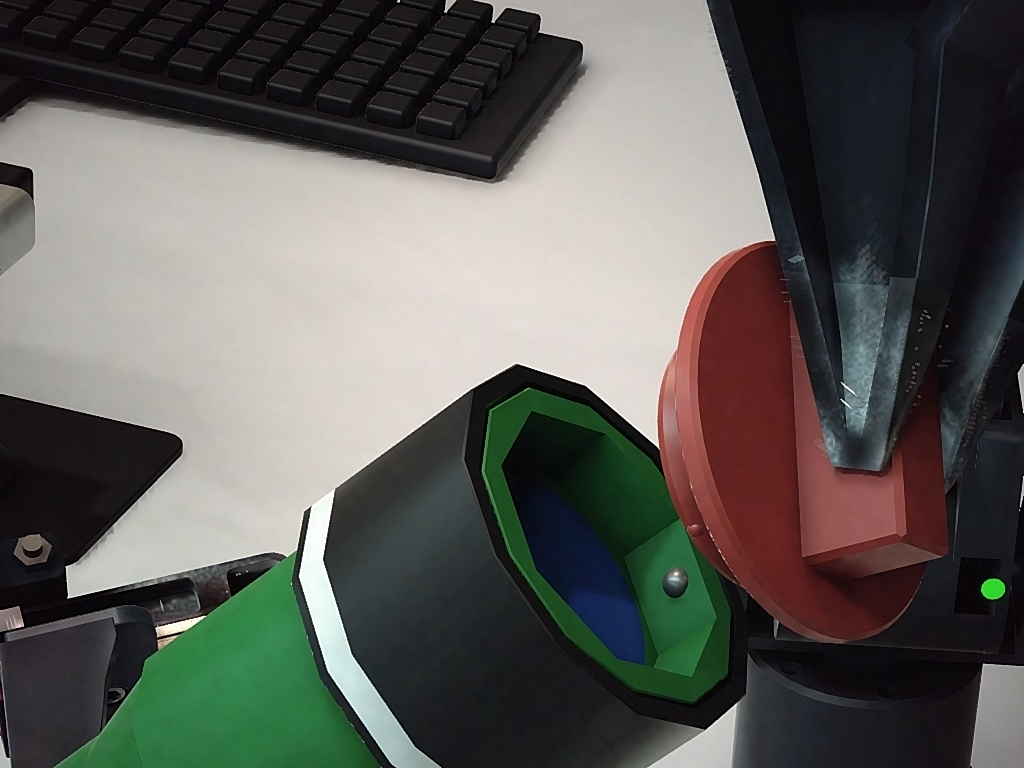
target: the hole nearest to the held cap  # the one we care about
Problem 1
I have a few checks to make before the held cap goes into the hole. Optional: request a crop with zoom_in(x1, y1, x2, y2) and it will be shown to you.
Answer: zoom_in(390, 158, 1000, 768)
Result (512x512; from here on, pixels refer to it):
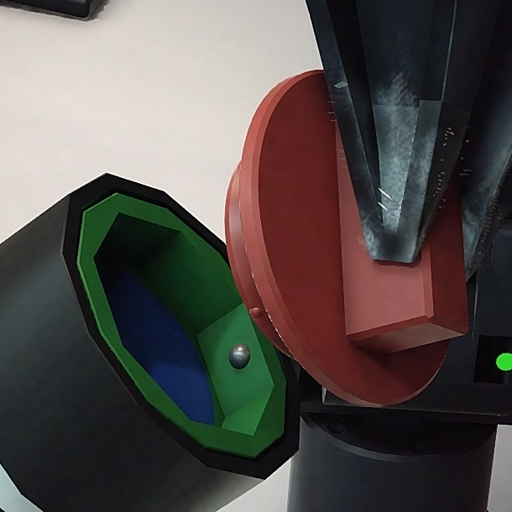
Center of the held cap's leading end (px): (295, 252)
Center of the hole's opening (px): (185, 323)
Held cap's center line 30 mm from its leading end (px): (439, 212)
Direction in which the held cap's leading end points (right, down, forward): [-0.76, 0.23, 0.61]
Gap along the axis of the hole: 26 mm
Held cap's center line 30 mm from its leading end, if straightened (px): (428, 161)
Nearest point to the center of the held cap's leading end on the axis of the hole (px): (293, 249)
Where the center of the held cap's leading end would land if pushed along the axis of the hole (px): (187, 326)

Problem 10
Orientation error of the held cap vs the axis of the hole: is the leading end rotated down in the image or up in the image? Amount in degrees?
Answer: Up, 16 degrees

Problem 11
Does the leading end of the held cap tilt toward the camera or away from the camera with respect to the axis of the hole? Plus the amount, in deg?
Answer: Away, 10 degrees
